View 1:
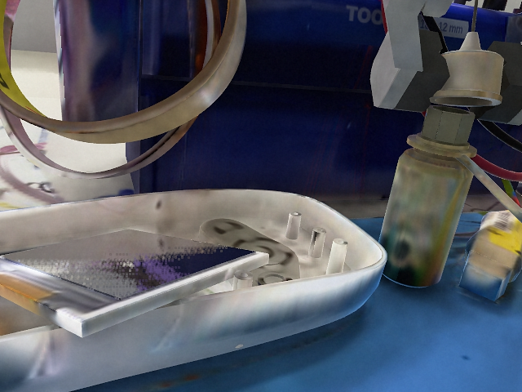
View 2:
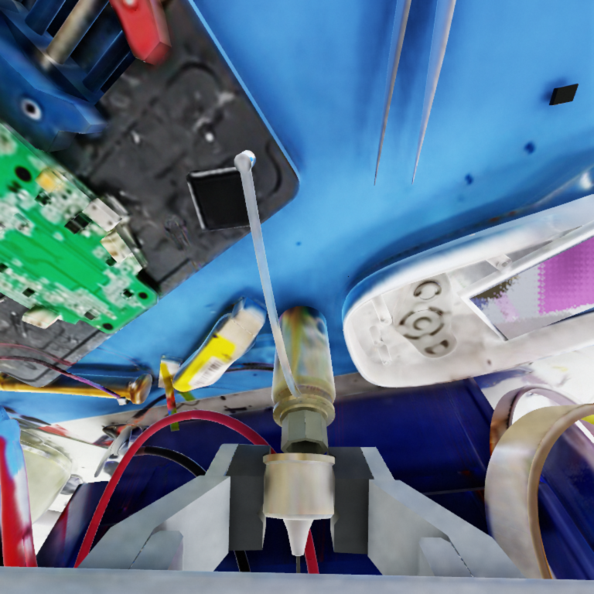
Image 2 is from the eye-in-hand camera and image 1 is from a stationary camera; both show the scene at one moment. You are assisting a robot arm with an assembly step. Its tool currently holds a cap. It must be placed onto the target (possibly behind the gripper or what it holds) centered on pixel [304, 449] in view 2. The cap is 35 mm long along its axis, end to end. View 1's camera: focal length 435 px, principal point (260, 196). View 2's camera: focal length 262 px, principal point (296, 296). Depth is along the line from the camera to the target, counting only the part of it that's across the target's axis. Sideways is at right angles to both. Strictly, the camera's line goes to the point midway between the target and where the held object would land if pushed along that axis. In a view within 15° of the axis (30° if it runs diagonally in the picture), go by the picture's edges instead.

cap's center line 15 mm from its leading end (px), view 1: (470, 48)

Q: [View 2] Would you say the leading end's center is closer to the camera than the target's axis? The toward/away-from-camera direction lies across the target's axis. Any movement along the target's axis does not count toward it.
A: yes
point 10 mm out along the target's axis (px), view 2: (305, 490)
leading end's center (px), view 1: (462, 101)

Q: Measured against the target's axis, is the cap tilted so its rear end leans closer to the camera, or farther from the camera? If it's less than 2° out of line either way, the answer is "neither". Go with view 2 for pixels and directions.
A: farther

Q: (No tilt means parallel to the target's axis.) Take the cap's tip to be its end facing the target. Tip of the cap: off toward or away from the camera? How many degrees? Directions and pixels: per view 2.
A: Toward, 17°
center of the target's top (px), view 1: (450, 110)
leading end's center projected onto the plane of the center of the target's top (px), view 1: (459, 111)
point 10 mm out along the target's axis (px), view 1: (460, 75)

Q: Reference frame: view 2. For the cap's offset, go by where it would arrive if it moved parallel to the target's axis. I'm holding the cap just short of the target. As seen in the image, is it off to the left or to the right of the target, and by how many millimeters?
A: To the left, 2 mm

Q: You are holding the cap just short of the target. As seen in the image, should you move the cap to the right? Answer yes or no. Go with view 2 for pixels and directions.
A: Yes

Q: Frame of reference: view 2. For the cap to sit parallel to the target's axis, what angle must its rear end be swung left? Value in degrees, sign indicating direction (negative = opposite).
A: -1
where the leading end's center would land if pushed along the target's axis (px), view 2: (298, 446)
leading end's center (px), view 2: (298, 457)
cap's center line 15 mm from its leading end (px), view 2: (298, 530)

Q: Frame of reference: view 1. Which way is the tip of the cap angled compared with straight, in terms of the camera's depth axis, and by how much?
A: Toward the camera, 15°

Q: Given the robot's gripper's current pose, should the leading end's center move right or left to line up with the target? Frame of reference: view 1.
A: left

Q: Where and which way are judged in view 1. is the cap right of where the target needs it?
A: yes
